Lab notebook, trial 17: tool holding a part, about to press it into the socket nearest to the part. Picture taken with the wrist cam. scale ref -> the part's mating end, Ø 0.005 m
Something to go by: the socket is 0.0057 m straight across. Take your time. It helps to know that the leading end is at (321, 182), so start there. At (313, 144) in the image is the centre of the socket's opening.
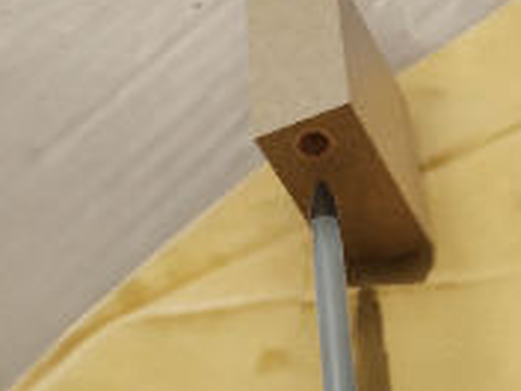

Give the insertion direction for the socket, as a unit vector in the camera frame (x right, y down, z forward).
[-0.03, -0.69, 0.73]
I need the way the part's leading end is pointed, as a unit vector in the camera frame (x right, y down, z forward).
[-0.03, -0.72, 0.69]
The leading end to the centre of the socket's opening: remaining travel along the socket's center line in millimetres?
2 mm
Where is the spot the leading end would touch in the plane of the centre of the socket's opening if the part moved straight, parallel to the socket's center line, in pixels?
(320, 175)
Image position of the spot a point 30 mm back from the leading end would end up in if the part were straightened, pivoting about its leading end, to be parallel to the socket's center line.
(333, 314)
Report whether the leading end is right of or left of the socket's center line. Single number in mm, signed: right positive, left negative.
1
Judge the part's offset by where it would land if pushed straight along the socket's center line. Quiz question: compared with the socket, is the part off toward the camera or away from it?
Away from it
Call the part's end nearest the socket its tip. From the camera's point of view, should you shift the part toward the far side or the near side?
The near side
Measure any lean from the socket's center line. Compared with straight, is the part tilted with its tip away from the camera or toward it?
It's tilted with its tip toward the camera.
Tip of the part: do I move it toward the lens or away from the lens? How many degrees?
Away from the lens, 3°
